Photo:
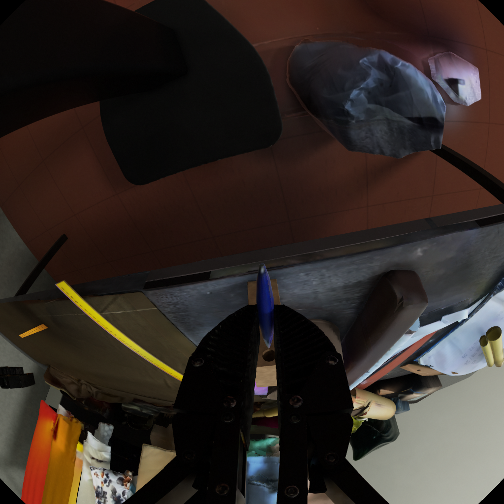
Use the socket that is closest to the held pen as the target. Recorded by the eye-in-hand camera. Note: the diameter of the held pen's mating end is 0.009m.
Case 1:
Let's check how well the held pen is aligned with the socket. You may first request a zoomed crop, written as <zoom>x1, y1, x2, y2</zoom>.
<zoom>210, 300, 310, 400</zoom>
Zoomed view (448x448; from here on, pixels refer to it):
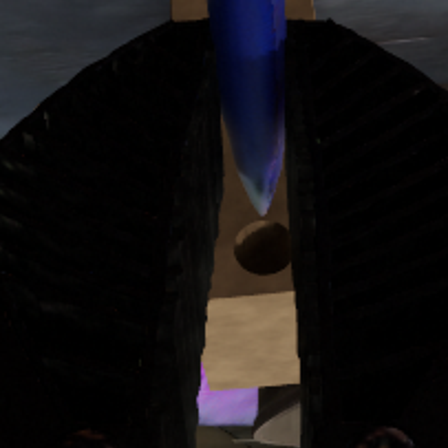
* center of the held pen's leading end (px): (262, 212)
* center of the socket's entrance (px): (264, 247)
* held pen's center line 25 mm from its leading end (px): (257, 140)
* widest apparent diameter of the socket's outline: 62 px
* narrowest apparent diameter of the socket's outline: 54 px
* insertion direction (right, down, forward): [0.09, 0.76, 0.64]
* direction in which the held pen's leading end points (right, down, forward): [0.09, 0.75, 0.66]
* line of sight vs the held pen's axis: 25.0°
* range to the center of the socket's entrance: 18.0 cm
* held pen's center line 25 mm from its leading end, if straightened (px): (256, 137)
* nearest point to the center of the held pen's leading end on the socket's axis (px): (263, 231)
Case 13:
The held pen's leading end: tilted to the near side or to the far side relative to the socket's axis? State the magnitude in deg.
1.1° to the far side
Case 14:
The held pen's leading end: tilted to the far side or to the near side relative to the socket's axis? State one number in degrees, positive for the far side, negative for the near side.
1.1
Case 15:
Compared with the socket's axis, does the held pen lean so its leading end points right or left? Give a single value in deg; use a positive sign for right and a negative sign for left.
-0.4
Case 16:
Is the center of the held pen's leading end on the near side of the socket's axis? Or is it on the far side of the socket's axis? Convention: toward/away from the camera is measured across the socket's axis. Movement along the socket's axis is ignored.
far side
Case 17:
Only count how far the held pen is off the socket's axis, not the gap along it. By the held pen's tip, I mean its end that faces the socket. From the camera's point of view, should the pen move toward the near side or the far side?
Toward the near side.
